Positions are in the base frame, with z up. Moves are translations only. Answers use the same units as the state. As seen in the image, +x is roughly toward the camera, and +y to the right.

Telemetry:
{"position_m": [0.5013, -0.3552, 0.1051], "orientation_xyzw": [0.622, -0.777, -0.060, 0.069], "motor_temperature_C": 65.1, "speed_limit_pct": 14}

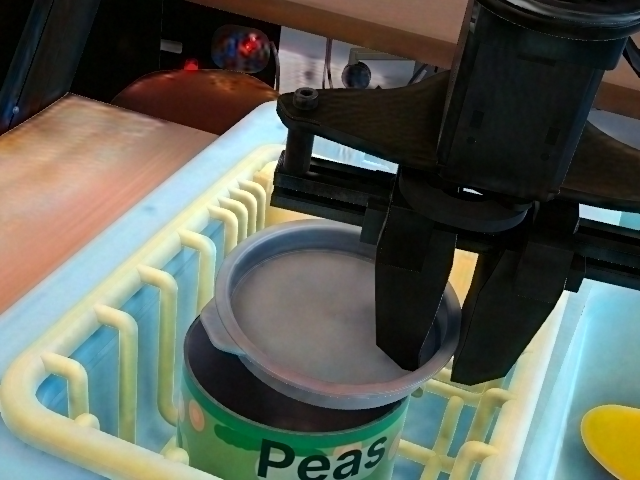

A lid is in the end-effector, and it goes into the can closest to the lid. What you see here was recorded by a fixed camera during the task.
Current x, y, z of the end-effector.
[0.5013, -0.3552, 0.1051]
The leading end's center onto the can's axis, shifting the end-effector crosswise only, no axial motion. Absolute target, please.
[0.5018, -0.3631, 0.1051]
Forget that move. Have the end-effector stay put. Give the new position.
[0.5013, -0.3552, 0.1051]
